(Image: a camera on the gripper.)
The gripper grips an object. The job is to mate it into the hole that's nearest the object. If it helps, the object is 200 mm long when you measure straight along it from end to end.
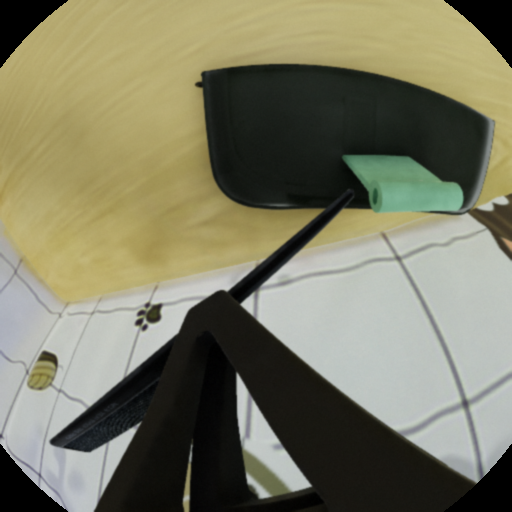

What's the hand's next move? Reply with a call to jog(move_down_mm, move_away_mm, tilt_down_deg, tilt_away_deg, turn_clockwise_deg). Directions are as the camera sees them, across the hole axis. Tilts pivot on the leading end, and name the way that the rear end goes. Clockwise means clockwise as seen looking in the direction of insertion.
jog(2.1, -1.4, -29, 26, 0)
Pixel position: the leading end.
x=353, y=191
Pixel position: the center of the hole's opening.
x=375, y=196
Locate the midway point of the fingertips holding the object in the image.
x=217, y=309
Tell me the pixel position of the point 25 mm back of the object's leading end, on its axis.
x=311, y=228
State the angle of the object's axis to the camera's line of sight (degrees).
51
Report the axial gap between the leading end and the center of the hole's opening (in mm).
9.1
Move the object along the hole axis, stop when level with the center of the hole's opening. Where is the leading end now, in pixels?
x=373, y=191
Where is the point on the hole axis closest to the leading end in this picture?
x=354, y=197
